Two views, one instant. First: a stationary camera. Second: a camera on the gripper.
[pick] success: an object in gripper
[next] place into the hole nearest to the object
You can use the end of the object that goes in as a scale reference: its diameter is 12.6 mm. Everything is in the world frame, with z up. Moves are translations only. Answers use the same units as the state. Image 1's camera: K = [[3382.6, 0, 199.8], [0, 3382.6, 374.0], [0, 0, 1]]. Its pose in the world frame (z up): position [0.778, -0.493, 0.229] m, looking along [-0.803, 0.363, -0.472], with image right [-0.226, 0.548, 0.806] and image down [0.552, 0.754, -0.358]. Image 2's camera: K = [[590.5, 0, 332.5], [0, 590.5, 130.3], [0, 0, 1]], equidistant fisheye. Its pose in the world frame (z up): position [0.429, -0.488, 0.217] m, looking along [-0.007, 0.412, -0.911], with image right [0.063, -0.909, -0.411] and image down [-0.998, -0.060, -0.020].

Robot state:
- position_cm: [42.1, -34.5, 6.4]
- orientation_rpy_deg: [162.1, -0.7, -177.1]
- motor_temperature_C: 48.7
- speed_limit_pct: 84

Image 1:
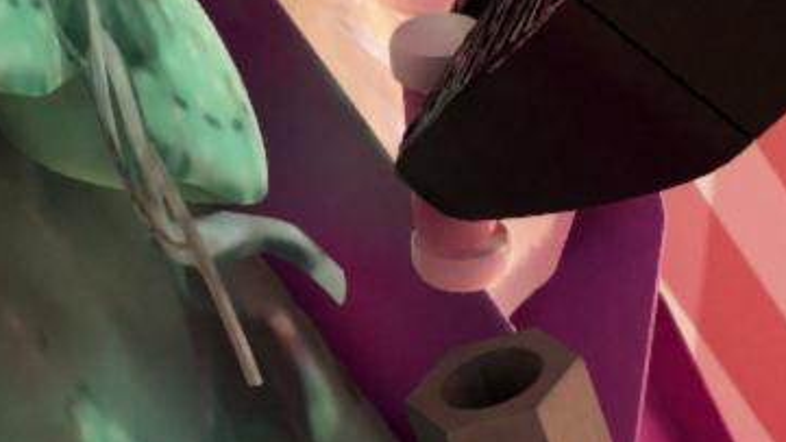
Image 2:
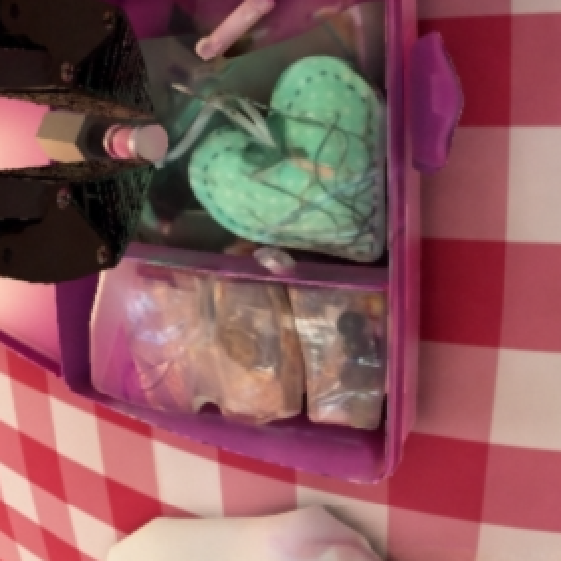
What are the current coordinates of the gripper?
[42.1, -34.5, 6.4]

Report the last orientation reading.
[162.1, -0.7, -177.1]
